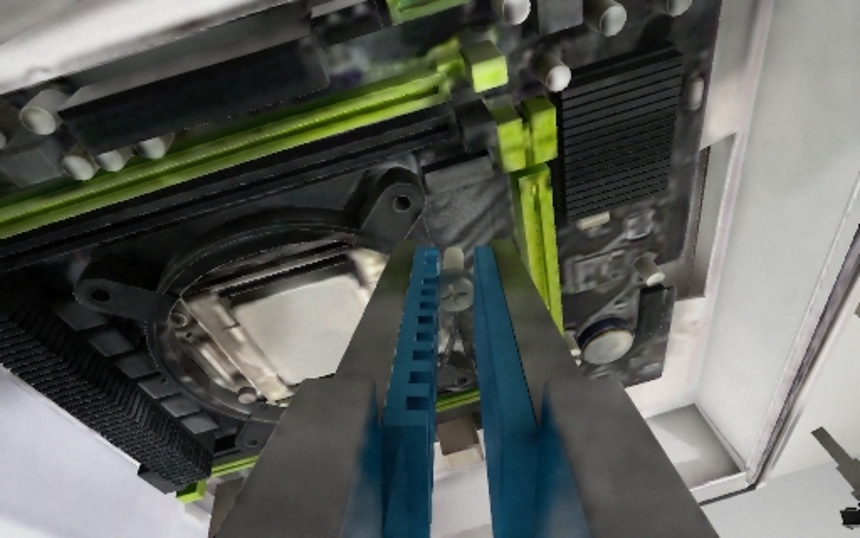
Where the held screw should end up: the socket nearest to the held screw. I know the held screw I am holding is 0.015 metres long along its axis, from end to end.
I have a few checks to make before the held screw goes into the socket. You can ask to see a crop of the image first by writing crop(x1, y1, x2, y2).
crop(350, 130, 550, 330)
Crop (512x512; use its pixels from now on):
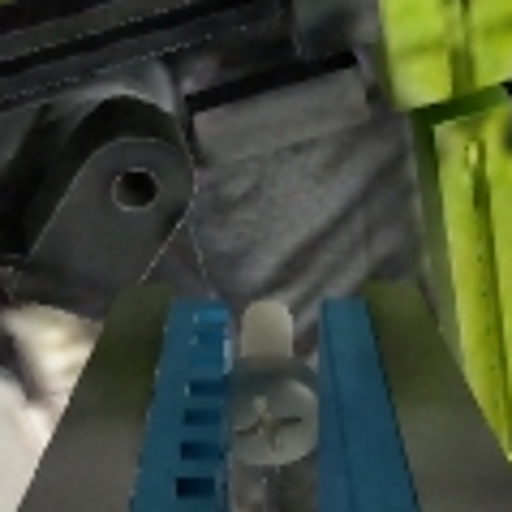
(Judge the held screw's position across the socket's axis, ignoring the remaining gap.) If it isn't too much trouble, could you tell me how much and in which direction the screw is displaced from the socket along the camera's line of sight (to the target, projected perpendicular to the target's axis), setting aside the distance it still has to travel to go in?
1 mm toward the camera
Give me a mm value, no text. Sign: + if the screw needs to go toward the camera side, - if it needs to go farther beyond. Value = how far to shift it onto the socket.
-1
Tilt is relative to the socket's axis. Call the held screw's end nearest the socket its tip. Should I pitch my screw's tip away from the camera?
No.
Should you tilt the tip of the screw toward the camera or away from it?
toward
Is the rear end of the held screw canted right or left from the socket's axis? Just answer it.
Left
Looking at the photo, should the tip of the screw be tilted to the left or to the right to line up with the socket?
To the left.
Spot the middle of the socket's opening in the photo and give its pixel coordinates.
[136, 190]
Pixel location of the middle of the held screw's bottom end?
[267, 318]
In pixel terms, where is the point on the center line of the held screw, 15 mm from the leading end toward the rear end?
[267, 423]
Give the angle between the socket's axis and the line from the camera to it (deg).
34°
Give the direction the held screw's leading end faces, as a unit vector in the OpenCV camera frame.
[0.04, -0.51, 0.86]
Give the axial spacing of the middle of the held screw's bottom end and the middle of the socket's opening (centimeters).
2.4 cm
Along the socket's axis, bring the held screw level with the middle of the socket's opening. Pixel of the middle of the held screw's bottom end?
[214, 160]
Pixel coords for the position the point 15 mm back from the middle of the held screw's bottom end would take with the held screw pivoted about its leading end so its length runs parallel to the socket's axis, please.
[310, 449]
